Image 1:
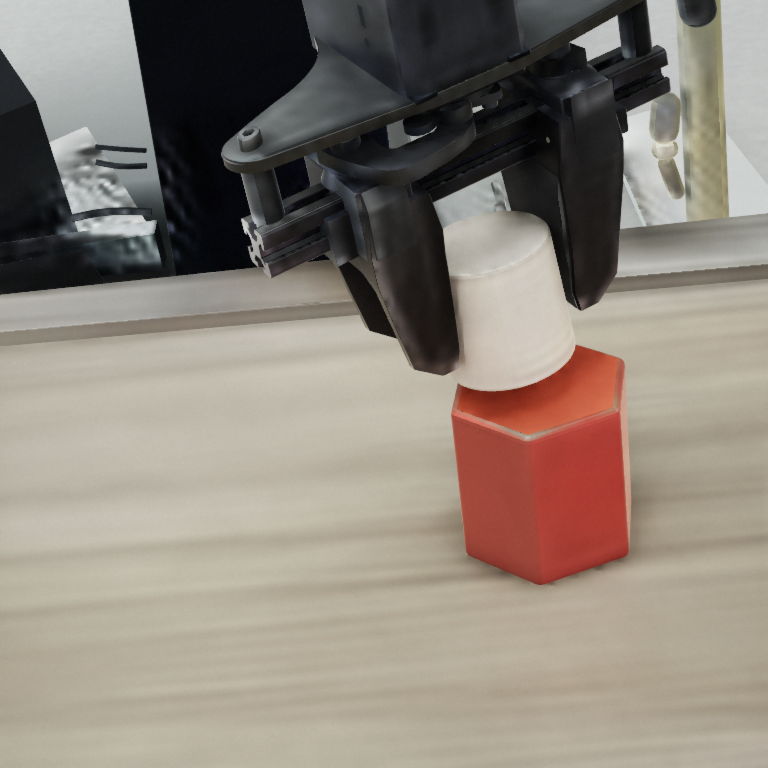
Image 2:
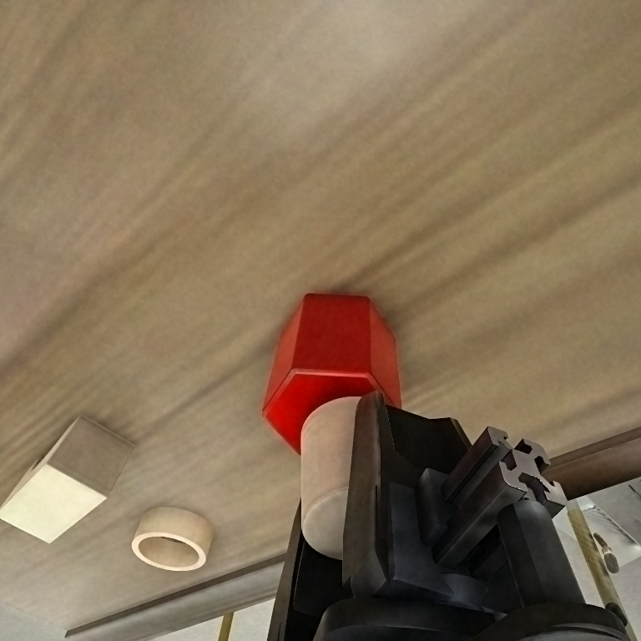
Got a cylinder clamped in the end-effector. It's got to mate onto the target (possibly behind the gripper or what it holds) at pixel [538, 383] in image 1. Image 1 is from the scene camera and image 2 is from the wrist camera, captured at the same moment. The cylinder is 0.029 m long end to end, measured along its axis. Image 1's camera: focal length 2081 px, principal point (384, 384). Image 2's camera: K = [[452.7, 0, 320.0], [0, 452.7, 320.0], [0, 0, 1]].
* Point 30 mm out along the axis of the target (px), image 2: (323, 513)
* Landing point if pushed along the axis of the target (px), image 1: (514, 378)

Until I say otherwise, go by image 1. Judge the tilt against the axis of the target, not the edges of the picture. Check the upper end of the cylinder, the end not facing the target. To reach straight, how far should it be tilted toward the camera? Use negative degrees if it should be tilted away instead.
2°

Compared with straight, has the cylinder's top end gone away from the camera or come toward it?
Away
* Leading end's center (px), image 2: (351, 433)
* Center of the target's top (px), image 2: (331, 419)

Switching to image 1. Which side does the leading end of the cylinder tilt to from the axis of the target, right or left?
Right

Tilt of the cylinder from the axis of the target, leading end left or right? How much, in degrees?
8° right

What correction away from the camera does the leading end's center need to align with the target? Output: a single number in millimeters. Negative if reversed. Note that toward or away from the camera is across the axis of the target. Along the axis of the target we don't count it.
-3

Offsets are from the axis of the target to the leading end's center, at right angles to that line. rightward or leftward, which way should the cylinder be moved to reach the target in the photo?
rightward

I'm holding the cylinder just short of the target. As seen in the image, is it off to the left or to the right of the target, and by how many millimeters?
To the left, 5 mm
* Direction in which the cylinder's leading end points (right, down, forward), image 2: [-0.04, -0.53, 0.85]
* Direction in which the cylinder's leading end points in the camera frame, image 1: [0.24, 0.84, 0.49]
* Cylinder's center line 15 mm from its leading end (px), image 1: (497, 299)
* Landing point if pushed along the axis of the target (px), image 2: (351, 418)
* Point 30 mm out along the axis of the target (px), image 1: (528, 265)
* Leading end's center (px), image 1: (512, 357)
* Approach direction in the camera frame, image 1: [0.11, 0.84, 0.53]

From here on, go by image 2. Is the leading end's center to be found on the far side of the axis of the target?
No

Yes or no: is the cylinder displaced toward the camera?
Yes
